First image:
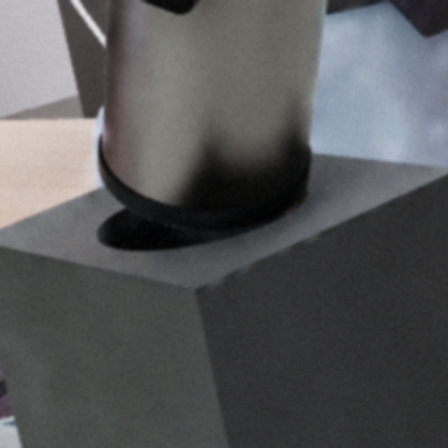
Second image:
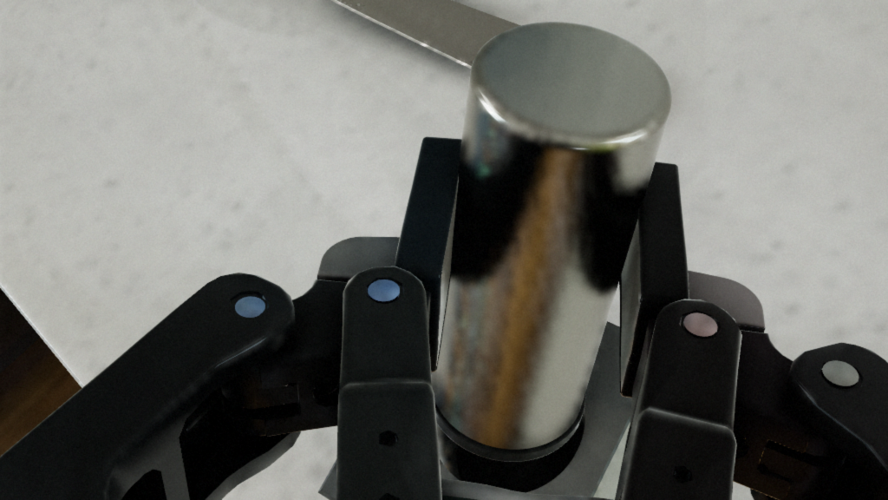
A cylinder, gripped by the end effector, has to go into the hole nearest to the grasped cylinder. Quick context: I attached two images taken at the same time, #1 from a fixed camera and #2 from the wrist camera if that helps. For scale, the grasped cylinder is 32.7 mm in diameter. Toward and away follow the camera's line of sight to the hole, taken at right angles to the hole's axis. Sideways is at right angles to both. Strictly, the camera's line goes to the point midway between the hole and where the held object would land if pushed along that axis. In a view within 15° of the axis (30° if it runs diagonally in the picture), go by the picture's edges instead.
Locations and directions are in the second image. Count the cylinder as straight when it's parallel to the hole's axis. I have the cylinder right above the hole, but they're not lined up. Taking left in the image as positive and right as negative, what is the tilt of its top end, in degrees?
-21°

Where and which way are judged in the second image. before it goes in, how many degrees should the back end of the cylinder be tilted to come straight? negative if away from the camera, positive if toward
+15°

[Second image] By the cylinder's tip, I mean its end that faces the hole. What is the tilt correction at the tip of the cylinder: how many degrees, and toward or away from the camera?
15° away from the camera

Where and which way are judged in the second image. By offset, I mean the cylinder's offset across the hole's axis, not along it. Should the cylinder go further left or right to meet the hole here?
left

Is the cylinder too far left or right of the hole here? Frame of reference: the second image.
right

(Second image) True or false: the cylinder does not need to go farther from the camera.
True

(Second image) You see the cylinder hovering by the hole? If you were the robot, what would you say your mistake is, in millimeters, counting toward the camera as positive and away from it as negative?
-2 mm

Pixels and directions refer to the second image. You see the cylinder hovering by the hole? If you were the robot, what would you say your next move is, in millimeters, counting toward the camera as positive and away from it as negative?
+2 mm
